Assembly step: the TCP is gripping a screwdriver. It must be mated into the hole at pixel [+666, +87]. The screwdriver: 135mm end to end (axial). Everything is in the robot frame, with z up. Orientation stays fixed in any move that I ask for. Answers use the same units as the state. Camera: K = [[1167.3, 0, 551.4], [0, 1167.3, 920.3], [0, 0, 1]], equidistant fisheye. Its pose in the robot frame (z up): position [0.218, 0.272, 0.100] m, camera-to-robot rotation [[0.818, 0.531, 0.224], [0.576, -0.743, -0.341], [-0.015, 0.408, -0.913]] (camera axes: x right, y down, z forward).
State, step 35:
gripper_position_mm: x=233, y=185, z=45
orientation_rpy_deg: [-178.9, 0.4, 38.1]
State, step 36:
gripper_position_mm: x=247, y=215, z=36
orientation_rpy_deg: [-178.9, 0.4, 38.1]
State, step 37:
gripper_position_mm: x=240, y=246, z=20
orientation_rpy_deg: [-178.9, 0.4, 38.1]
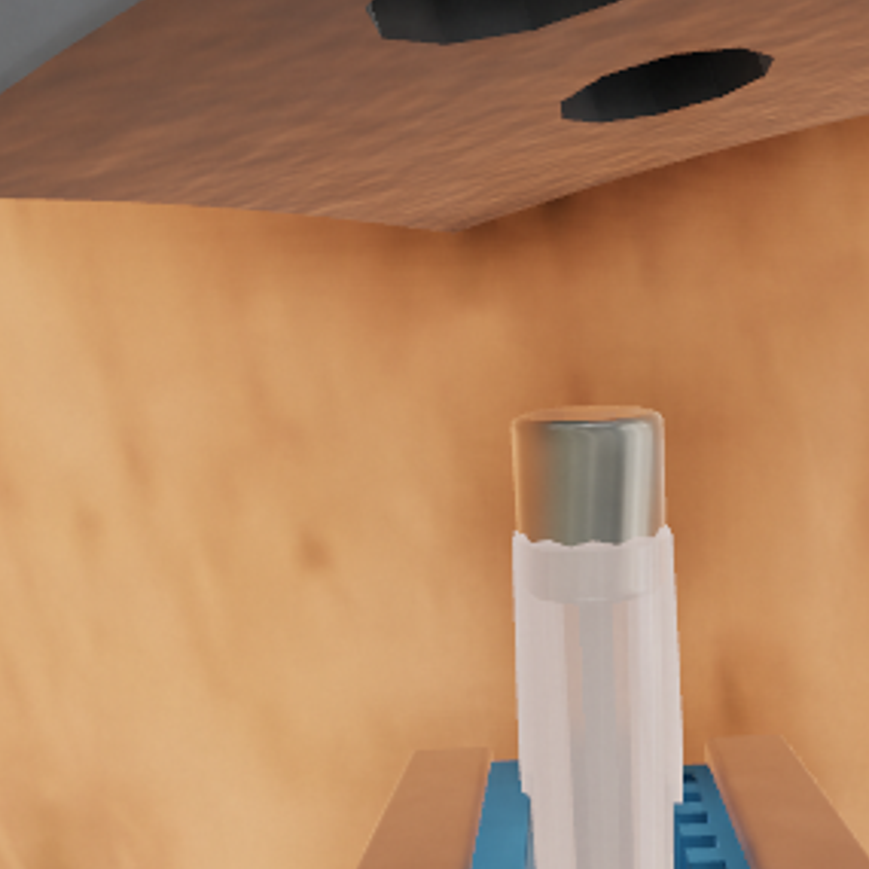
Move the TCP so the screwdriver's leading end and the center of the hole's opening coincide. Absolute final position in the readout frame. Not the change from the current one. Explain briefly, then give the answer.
Now at x=240, y=246, z=20
Move by x=-8, y=19, z=0
x: 240 - 8 = 232
y: 246 + 19 = 265
z: 20 + 0 = 20
Final answer: x=232, y=265, z=20
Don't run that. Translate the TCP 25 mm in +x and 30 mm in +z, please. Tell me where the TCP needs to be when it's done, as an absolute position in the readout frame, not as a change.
x=265, y=246, z=50
